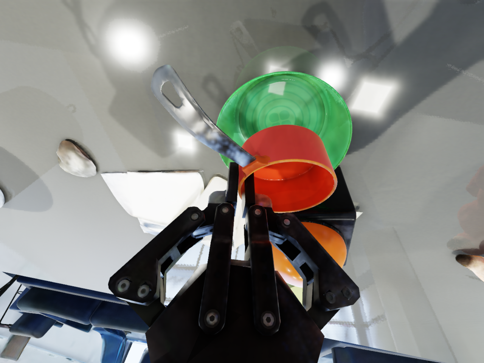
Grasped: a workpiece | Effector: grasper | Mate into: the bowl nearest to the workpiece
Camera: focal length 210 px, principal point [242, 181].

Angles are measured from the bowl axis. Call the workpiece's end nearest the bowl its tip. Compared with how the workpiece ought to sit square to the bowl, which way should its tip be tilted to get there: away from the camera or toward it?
Away from the camera
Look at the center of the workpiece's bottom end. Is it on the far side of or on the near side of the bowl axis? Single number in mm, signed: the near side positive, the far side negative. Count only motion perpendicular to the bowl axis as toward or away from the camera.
-1.0
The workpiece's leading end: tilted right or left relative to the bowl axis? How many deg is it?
left, 8 degrees
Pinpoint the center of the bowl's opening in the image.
[279, 143]
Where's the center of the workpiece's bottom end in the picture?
[278, 154]
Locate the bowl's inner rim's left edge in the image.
[216, 144]
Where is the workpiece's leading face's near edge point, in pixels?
[280, 123]
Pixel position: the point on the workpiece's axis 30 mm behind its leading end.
[282, 184]
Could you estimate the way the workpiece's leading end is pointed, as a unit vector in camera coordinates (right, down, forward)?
[-0.02, -0.83, 0.55]
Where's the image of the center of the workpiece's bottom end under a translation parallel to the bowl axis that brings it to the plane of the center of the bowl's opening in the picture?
[278, 144]
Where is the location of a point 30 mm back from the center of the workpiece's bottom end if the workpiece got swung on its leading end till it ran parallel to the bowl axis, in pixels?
[277, 177]
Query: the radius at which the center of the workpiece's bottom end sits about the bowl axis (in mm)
1.3 mm
